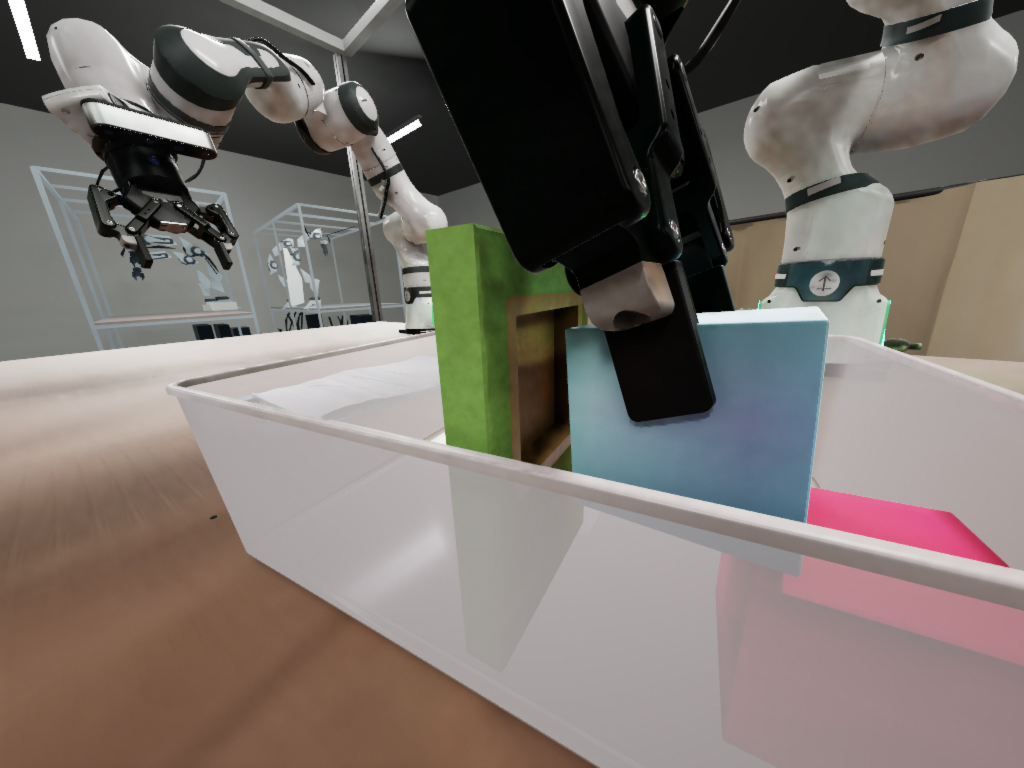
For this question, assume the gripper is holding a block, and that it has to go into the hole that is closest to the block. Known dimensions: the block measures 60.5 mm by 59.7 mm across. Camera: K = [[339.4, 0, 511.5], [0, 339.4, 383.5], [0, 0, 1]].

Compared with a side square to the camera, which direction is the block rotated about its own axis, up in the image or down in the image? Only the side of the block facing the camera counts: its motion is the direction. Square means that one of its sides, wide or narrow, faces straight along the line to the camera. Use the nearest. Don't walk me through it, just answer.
Down
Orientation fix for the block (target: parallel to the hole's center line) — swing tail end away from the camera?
Yes
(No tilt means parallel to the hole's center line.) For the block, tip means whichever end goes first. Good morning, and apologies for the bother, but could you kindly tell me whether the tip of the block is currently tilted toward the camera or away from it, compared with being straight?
Away
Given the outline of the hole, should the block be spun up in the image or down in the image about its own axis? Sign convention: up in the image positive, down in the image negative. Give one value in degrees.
-1.3
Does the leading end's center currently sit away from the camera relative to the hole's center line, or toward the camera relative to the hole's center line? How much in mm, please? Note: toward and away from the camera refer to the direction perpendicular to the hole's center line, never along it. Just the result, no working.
3 mm away
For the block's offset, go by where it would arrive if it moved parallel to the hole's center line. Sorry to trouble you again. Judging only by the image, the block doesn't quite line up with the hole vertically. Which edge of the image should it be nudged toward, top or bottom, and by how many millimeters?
Top, 3 mm
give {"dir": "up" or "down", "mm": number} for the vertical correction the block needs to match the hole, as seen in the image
{"dir": "up", "mm": 3}
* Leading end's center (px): (606, 398)
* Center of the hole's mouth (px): (553, 384)
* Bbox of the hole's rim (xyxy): [516, 304, 578, 485]
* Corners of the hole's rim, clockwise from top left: (516, 315), (578, 304), (576, 426), (521, 485)
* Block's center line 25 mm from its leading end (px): (674, 406)
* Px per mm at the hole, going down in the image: 2.4
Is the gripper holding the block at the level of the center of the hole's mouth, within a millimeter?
No
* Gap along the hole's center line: 22 mm
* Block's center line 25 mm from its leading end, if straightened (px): (676, 407)
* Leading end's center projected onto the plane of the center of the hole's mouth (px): (554, 392)
